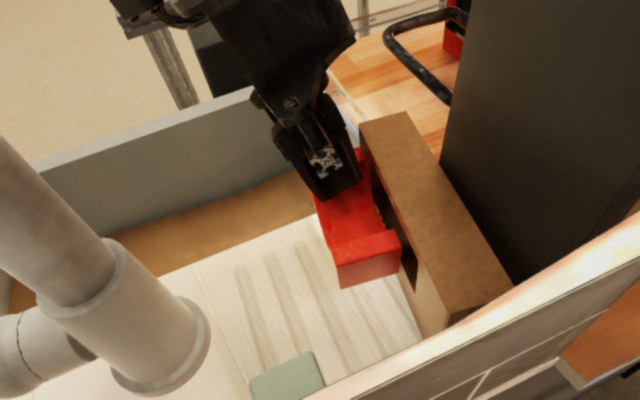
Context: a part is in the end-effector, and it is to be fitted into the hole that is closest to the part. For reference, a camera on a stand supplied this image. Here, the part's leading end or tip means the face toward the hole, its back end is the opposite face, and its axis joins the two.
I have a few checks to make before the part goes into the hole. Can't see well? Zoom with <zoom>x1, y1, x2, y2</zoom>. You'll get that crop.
<zoom>280, 80, 530, 330</zoom>
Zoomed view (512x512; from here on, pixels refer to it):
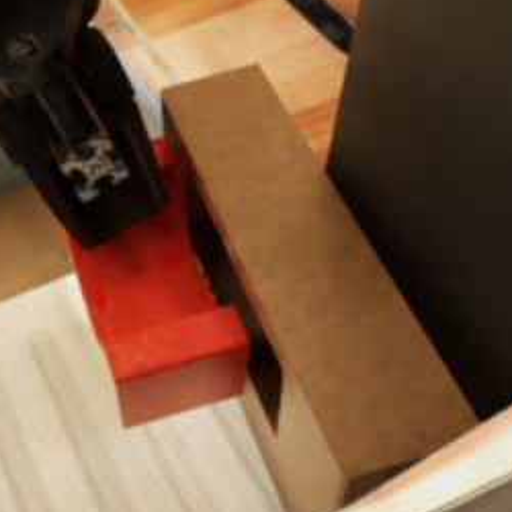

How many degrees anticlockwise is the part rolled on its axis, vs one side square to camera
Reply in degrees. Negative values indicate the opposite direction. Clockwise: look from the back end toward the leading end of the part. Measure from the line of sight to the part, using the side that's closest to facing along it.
30

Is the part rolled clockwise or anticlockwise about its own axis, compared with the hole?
clockwise

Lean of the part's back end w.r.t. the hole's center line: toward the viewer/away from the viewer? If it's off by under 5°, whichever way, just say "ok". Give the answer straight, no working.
ok

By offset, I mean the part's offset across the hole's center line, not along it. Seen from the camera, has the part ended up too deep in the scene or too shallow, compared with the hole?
Too deep

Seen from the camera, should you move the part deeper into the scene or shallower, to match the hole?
Shallower

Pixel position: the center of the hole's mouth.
(228, 293)

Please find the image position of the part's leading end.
(202, 261)

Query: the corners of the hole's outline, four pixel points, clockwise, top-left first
(184, 159), (283, 372), (276, 440), (188, 236)

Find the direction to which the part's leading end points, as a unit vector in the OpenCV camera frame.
[0.96, -0.27, 0.05]

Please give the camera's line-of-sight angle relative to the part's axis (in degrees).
79

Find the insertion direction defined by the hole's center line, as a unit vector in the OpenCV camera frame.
[0.96, -0.26, 0.05]

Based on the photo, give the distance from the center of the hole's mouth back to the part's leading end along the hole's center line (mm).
1

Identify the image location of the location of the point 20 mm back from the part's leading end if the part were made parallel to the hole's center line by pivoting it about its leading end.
(124, 283)

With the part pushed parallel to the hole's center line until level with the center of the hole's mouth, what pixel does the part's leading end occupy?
(208, 260)
